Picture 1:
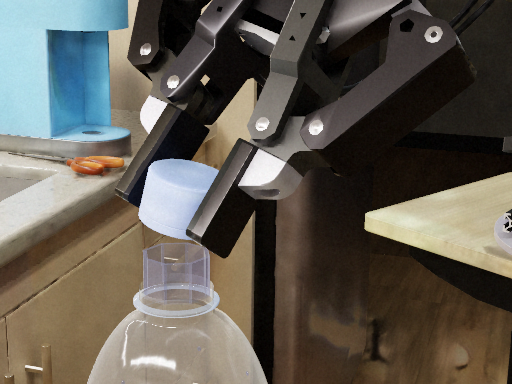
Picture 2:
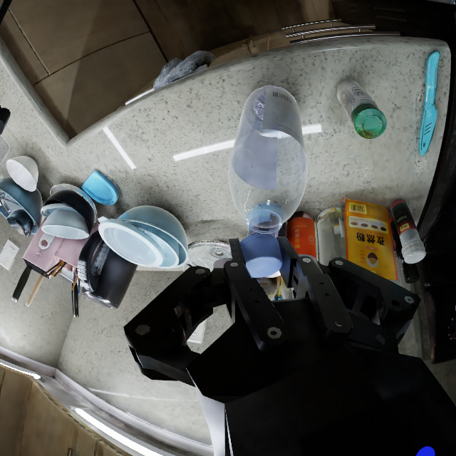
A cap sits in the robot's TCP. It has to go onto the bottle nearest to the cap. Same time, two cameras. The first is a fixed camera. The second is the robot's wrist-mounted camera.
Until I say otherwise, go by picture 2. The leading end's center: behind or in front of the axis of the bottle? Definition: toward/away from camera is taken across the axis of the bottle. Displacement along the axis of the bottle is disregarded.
In front
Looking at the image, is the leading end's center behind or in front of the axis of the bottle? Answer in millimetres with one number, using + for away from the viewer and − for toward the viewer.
-5.4
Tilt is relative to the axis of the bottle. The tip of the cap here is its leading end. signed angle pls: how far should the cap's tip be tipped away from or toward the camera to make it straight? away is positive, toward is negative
-3°
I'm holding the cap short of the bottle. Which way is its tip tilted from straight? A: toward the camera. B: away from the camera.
B
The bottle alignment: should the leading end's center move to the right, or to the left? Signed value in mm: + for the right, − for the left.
2.5
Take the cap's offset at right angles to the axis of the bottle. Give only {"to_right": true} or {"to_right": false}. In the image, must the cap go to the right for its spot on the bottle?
{"to_right": true}
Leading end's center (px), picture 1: (180, 221)
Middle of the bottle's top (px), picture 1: (176, 253)
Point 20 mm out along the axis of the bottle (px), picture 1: (175, 198)
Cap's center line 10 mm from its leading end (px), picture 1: (185, 196)
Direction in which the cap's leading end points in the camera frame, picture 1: [-0.22, 0.91, 0.34]
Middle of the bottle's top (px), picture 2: (262, 239)
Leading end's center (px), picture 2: (258, 246)
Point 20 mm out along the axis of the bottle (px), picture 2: (259, 262)
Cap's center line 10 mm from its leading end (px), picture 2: (260, 257)
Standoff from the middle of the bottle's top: 9.7 mm
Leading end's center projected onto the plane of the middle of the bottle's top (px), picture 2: (259, 235)
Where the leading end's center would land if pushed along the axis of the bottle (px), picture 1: (180, 247)
